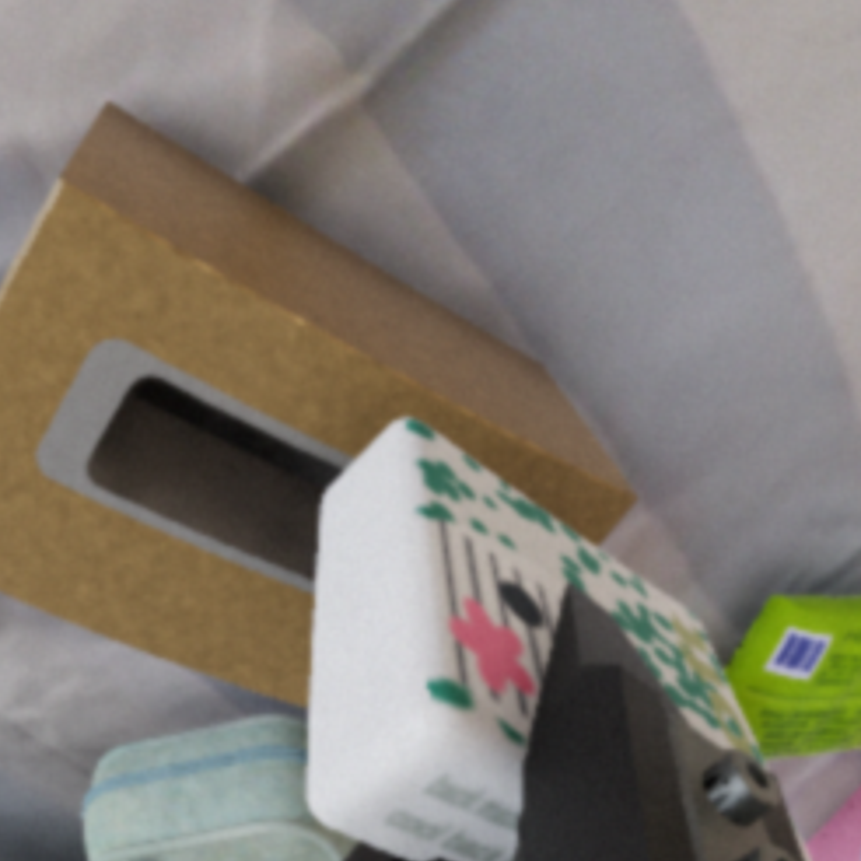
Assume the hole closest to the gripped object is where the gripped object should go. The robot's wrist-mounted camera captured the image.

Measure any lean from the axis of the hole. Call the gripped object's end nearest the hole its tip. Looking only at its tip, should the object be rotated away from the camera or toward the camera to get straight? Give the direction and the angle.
Toward the camera, 4°
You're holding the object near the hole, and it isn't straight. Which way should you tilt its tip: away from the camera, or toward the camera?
toward
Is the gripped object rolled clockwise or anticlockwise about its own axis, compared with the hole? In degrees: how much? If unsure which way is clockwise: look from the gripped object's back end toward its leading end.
6 deg clockwise
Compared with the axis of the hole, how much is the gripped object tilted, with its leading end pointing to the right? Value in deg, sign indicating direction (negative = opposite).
9
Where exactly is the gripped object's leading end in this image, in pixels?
(523, 563)
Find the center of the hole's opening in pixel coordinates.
(287, 509)
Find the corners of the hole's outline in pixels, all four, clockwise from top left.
(141, 367), (480, 531), (410, 617), (78, 476)
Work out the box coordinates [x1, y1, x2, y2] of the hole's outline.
[78, 367, 480, 617]
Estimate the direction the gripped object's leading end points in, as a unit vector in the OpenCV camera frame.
[-0.16, -0.35, 0.92]
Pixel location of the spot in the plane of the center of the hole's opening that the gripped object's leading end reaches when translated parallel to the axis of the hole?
(480, 476)
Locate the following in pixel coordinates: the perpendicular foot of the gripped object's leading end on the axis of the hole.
(303, 605)
